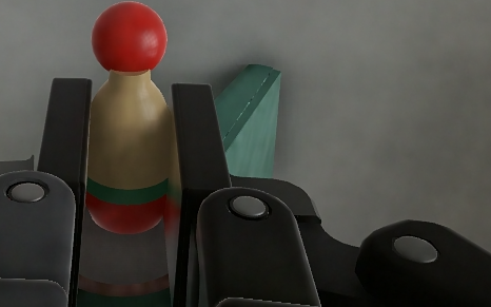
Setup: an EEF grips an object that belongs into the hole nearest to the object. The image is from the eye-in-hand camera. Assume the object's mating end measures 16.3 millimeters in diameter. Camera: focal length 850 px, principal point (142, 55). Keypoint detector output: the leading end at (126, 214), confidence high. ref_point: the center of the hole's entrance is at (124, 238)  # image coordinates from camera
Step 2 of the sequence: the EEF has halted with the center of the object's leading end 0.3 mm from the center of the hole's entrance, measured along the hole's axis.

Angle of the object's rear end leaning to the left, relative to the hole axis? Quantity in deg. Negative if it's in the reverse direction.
-1.5
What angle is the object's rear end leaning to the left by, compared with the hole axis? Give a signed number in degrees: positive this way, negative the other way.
-1.5
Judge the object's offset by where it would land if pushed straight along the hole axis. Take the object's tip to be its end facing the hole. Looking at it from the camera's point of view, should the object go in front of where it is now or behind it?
front
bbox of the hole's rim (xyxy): [57, 198, 190, 284]
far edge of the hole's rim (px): (123, 197)
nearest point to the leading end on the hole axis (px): (124, 237)
